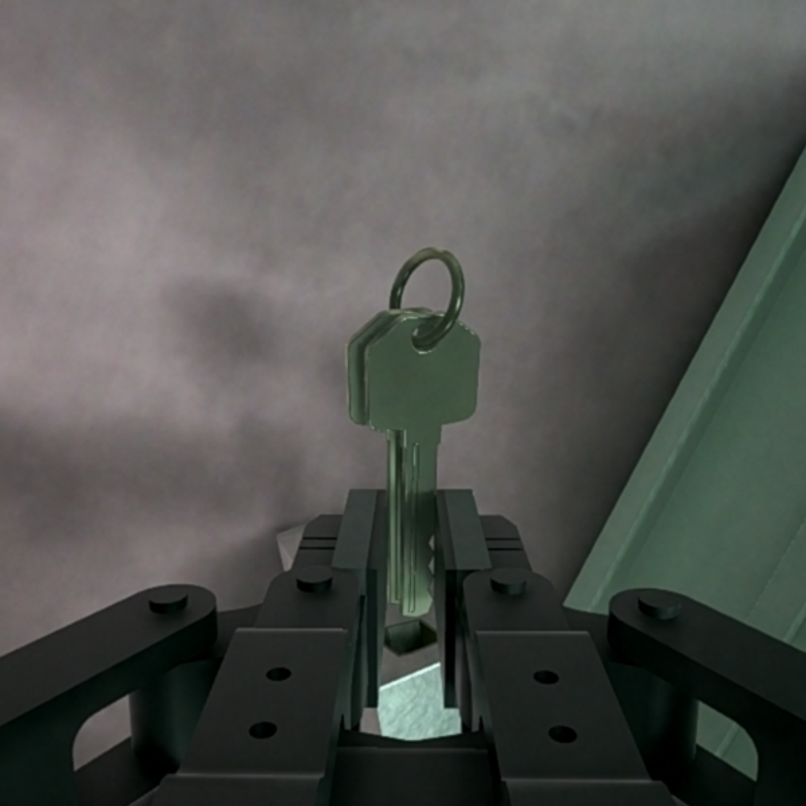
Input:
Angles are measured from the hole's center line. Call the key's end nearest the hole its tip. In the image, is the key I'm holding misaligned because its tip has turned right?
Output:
No
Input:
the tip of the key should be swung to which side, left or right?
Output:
right
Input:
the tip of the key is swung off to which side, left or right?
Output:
left
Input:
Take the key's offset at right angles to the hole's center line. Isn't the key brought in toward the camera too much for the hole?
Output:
Yes
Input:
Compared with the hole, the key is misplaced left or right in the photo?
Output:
Right
